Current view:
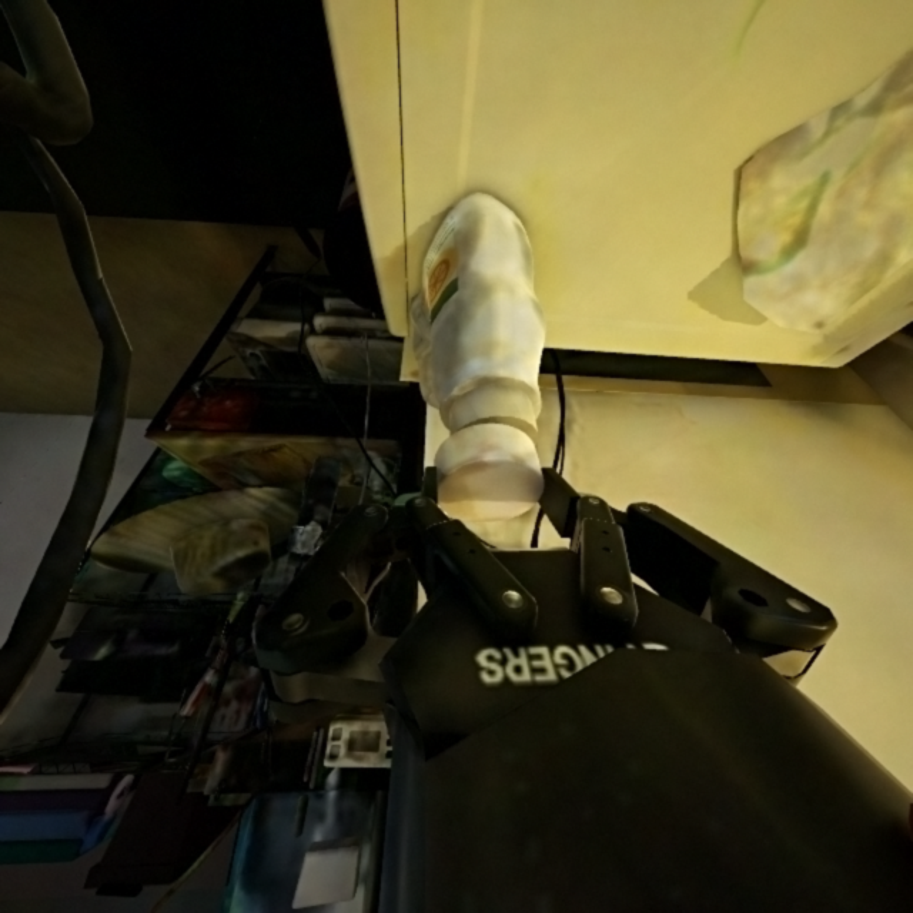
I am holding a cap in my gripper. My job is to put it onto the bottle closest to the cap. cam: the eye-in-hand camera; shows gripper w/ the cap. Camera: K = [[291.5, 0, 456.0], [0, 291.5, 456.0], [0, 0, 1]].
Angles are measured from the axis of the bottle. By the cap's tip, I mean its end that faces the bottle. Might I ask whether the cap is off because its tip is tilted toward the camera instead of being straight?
No
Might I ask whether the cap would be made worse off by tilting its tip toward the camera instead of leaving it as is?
No
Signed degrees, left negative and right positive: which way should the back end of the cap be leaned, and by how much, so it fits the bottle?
-2°
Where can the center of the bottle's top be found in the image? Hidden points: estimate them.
[494, 443]
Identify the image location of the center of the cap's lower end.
[484, 460]
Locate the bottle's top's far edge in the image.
[495, 465]
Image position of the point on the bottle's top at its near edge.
[491, 416]
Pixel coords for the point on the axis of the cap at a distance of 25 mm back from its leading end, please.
[489, 493]
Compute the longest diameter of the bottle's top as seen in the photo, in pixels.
88 px
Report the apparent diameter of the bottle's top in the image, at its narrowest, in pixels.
48 px
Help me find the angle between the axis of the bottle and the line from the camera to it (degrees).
57°
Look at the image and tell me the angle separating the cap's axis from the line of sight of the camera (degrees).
49°
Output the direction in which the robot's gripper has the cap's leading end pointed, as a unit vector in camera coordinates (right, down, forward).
[-0.04, -0.73, 0.68]
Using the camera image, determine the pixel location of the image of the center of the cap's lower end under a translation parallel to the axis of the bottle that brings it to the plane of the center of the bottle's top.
[483, 444]
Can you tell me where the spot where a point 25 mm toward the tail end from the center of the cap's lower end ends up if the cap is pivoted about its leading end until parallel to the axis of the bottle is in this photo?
[488, 498]
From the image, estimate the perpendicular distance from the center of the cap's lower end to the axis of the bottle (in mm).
6.9 mm
